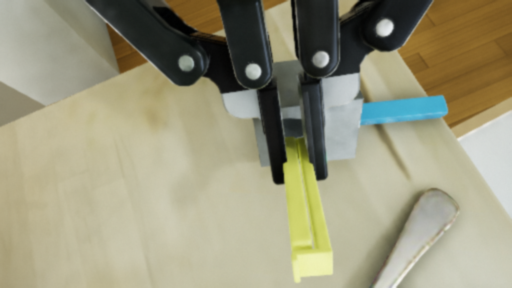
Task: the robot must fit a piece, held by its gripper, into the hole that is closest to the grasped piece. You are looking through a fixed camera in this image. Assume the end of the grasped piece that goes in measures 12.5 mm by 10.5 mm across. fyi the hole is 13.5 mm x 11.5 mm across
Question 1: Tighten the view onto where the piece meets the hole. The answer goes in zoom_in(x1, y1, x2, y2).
zoom_in(160, 40, 360, 240)
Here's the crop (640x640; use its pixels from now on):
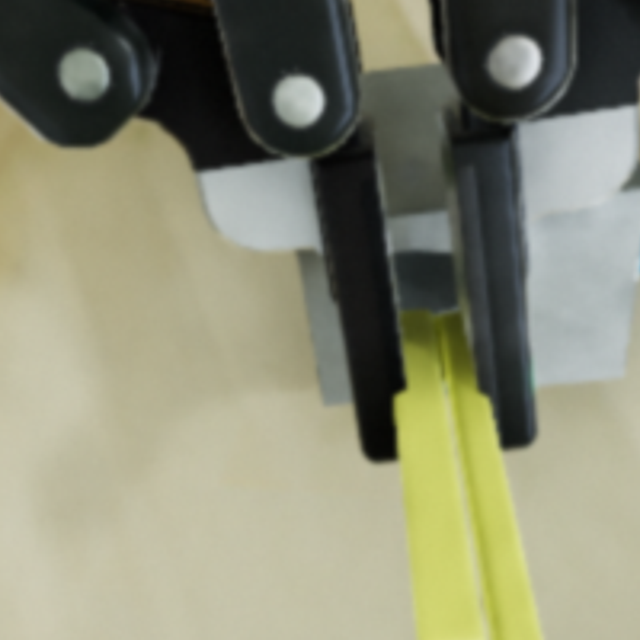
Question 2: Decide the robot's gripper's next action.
Tilt the piece's rear end 8° away from the viewer, pivoting on its leading end. Move the piece 7.0 mm away from the viewer. Then slide it straight in.
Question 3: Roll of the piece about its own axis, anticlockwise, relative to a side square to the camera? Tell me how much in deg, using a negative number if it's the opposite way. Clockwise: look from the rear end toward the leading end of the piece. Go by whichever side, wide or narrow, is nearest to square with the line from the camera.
-3
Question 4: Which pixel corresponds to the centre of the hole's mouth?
(419, 284)
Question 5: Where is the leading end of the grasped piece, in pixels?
(430, 339)
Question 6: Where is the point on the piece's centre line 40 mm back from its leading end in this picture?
(468, 584)
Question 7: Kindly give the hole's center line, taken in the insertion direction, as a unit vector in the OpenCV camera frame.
[-0.01, -0.69, 0.72]
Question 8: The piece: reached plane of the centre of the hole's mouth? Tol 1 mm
no
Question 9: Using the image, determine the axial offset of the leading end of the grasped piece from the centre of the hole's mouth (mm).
18.9 mm
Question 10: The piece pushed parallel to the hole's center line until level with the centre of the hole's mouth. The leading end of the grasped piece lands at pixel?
(416, 248)
